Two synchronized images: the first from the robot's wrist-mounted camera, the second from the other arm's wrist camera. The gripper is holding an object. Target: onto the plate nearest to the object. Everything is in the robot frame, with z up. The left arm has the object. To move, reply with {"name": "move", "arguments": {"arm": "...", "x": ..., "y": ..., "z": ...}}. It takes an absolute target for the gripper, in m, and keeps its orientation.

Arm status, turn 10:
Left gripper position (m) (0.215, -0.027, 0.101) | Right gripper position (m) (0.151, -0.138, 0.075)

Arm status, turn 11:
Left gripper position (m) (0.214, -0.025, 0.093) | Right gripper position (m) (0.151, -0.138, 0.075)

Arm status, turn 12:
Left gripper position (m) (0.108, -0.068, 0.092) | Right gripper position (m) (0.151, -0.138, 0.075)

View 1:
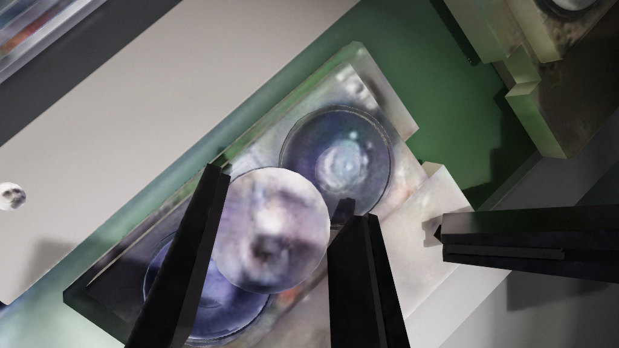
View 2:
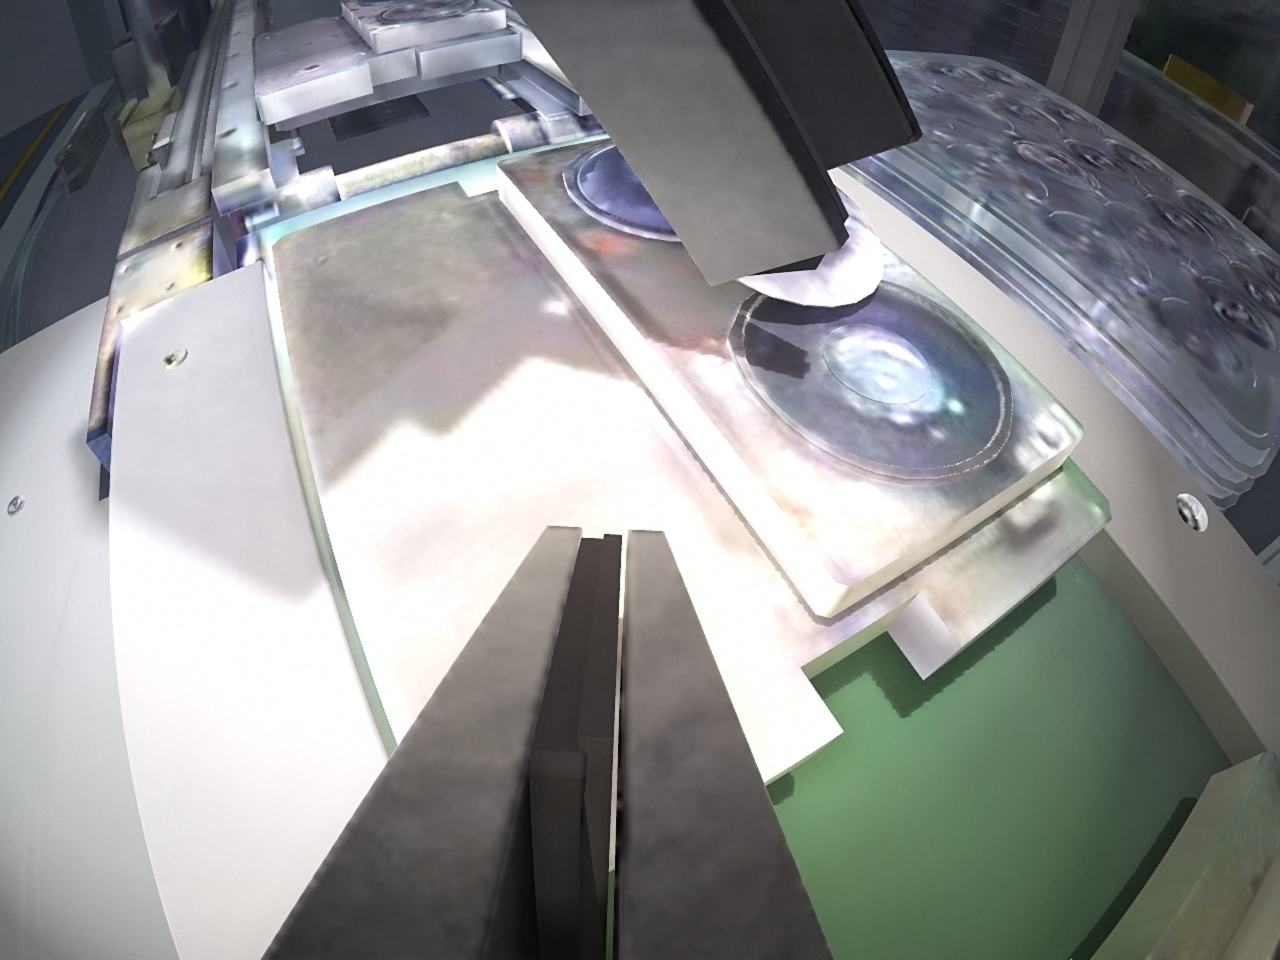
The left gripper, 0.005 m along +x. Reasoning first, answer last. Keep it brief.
Now at (0.108, -0.068, 0.092)
Move by (0.005, 0.000, 0.000)
x: 0.108 + 0.005 = 0.113
y: -0.068 + 0.000 = -0.068
z: 0.092 + 0.000 = 0.092
=> {"name": "move", "arguments": {"arm": "left", "x": 0.113, "y": -0.068, "z": 0.092}}

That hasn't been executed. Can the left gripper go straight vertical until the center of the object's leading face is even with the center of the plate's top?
{"name": "move", "arguments": {"arm": "left", "x": 0.108, "y": -0.068, "z": 0.084}}
